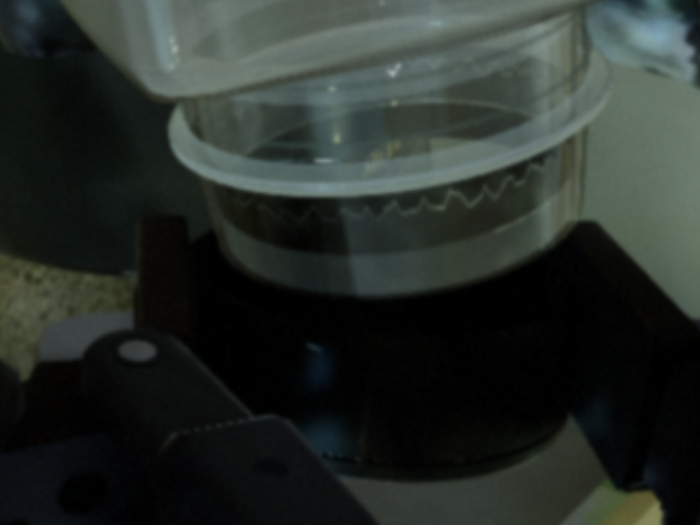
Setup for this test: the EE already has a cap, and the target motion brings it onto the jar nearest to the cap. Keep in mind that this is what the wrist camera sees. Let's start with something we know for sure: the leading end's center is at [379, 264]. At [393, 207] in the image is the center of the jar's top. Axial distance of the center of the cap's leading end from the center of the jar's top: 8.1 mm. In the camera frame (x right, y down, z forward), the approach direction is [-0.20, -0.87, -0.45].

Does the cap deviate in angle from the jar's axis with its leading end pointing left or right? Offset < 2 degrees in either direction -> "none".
right

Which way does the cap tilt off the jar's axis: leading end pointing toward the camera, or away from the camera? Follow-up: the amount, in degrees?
away, 10 degrees

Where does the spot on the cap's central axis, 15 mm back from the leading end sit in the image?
[370, 363]

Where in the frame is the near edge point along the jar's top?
[406, 298]

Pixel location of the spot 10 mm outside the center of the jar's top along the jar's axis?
[400, 271]

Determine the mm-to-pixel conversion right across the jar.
7.5

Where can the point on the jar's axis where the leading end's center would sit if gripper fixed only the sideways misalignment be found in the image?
[399, 258]

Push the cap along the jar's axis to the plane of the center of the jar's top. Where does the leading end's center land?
[372, 212]

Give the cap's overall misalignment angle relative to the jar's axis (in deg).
15 degrees
